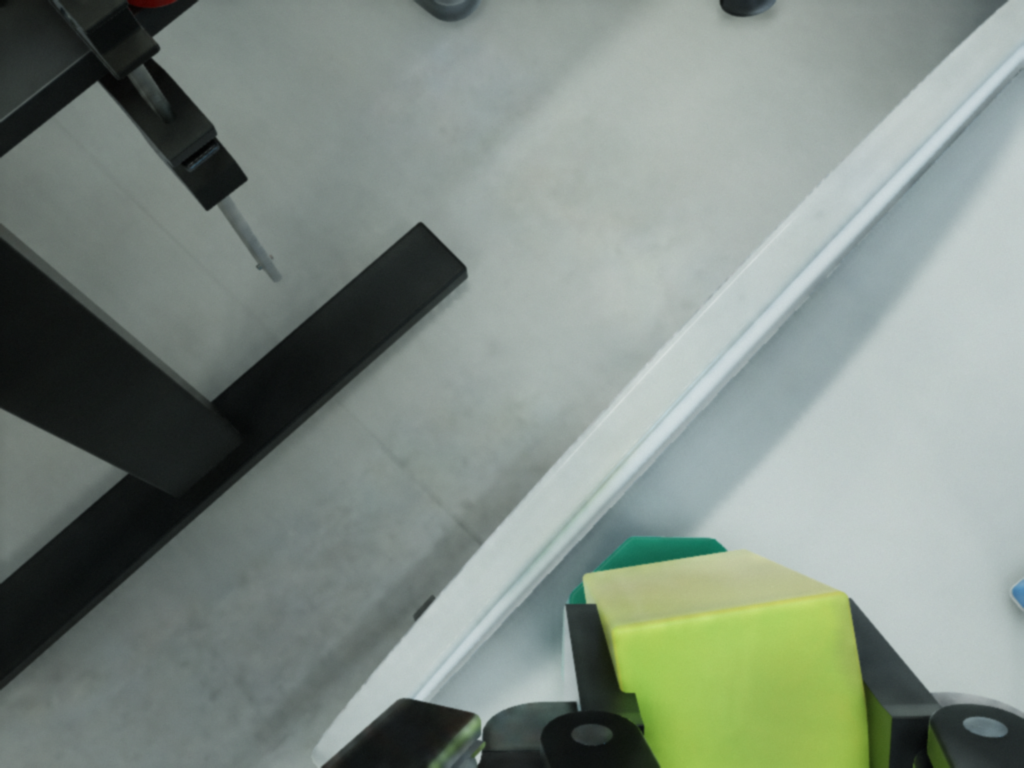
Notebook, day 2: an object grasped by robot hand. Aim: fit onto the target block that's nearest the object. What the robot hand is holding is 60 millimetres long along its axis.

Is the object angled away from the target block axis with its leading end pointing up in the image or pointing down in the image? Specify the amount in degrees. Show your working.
Leading end at x=677, y=642
50 mm back along its center line: x=733, y=708
If it were straight, that would be at x=725, y=631
The difference has a component of 76.5 px down in the image
At about 7.81 px/mm, that's 76.5 / 7.81 = 9.8 mm
Its back end leans asin(9.8 / 50) = 11° that way, so its leading end points up in the image
Answer: up, 11 degrees

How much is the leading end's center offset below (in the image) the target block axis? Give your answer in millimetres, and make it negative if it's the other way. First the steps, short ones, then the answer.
Leading end at x=677, y=642, target block at x=673, y=641
Gap along the axis ≈ 4.4 mm
Pushed straight on, it lands at x=674, y=643
Its miss has a component of 2.0 px down in the image
Scale that way ≈ 5.71 px/mm
Offset = 2.0 / 5.71 = 0.4 mm
Answer: +0.4

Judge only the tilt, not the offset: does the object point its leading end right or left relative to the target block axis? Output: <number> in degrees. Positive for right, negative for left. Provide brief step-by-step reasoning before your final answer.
Leading end at x=677, y=642
50 mm back along its center line: x=733, y=708
If it were straight, that would be at x=725, y=631
The difference has a component of 6.3 px right
At about 7.59 px/mm, that's 6.3 / 7.59 = 0.8 mm
Its back end leans asin(0.8 / 50) = 1° that way, so its leading end points left
Answer: -1

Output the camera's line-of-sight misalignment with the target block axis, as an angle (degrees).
7 degrees

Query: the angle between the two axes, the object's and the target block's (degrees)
11 degrees
